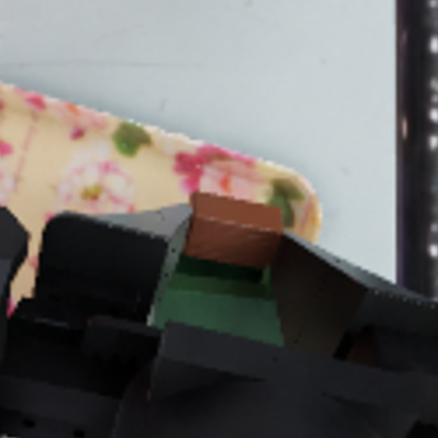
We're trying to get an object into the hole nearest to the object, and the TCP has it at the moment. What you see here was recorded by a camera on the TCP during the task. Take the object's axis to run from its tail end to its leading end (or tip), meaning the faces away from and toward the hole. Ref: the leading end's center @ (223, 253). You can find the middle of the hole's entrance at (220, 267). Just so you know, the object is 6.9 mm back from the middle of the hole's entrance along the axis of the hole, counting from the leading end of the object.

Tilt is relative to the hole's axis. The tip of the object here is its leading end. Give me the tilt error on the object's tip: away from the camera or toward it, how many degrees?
Away from the camera, 9°
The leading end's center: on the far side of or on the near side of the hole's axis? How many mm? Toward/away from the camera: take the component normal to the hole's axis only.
Unclear from this view: somewhere between 6.0 mm to the near side and 6.0 mm to the far side. I'd look again from closer, or from another side.
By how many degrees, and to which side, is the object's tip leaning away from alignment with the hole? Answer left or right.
8 degrees, left
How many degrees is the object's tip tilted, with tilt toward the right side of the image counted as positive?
-8°
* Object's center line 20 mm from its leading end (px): (238, 212)
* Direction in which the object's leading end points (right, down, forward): [-0.26, 0.77, 0.58]
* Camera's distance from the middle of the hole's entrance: 20.4 cm
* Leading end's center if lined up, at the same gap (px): (223, 252)
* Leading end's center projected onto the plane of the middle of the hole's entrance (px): (220, 268)
